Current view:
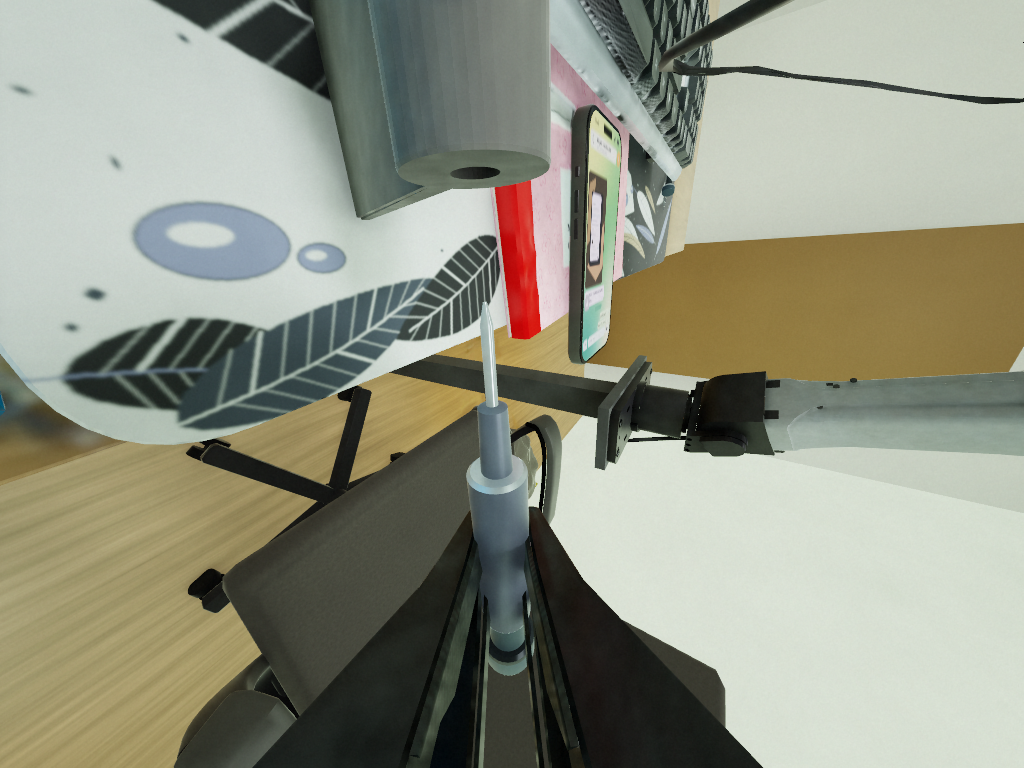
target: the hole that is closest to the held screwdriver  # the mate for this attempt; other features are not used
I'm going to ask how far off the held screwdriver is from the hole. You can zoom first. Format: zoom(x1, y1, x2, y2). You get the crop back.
zoom(230, 90, 580, 440)
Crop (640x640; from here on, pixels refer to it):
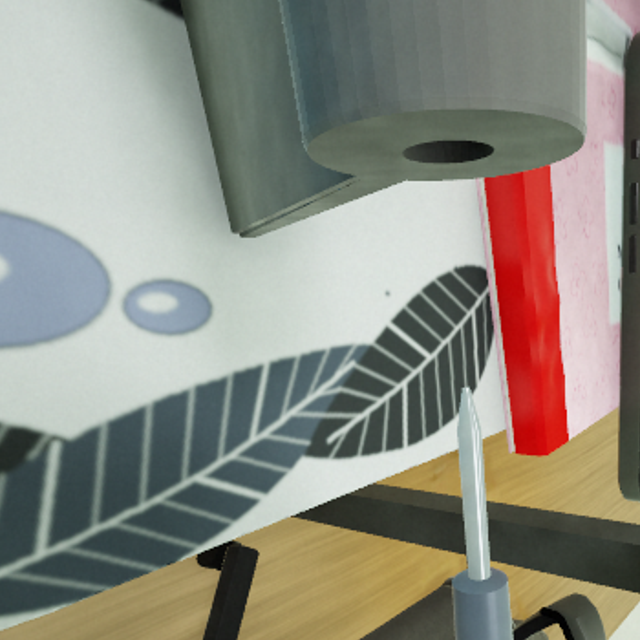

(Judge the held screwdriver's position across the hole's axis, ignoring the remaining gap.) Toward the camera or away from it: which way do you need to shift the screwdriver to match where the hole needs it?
Away

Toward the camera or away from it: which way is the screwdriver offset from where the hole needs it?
Toward

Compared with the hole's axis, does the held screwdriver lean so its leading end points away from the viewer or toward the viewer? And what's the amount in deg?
2° toward

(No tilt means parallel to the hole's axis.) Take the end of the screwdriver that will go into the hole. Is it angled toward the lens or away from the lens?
Toward the lens

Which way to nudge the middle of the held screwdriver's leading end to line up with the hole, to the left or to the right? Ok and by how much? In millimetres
0.2 mm right

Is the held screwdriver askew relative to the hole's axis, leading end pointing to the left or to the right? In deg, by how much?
1° right

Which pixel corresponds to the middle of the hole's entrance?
(448, 152)

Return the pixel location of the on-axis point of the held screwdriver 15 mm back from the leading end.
(476, 533)

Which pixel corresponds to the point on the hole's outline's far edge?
(449, 163)

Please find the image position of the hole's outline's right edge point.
(494, 150)

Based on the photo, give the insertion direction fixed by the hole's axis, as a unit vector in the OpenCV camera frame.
[-0.06, -0.92, -0.38]

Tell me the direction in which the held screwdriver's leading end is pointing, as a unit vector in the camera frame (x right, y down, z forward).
[-0.04, -0.91, -0.41]

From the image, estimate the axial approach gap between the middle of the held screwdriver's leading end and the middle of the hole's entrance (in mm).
19.1

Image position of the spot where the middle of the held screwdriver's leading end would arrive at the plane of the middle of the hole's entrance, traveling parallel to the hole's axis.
(445, 147)

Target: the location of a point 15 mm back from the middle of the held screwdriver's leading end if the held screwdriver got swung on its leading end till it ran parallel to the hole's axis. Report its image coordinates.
(479, 534)
